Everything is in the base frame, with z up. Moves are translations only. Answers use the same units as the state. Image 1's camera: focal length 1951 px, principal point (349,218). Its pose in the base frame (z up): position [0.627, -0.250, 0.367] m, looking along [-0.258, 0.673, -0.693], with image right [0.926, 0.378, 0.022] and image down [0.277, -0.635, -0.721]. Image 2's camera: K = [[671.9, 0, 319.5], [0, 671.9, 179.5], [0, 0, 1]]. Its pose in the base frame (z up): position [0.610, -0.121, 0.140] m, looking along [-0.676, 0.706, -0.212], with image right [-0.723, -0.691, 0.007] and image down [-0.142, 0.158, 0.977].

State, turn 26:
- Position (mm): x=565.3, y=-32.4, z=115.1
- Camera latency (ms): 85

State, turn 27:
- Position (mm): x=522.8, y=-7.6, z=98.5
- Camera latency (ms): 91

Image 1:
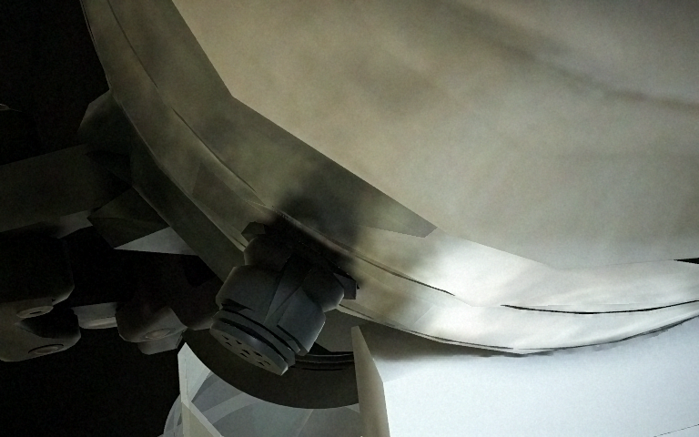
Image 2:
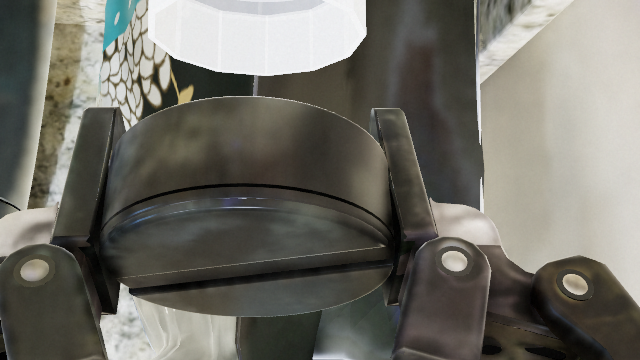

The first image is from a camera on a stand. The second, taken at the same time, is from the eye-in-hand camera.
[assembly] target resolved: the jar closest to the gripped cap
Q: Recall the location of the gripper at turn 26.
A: x=565.3, y=-32.4, z=115.1

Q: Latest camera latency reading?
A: 91 ms

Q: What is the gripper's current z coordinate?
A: 98.5 mm
